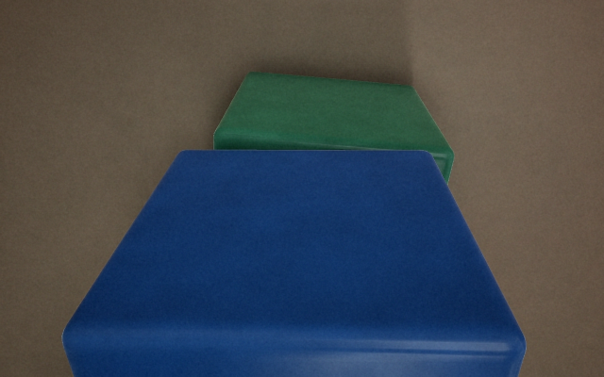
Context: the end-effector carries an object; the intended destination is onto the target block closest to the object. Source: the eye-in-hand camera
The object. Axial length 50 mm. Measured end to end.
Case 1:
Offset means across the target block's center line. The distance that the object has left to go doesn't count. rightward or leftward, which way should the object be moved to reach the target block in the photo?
rightward

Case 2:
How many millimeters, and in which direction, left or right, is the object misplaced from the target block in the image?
4.0 mm, left

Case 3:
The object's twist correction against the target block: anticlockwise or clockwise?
The twist correction is clockwise.
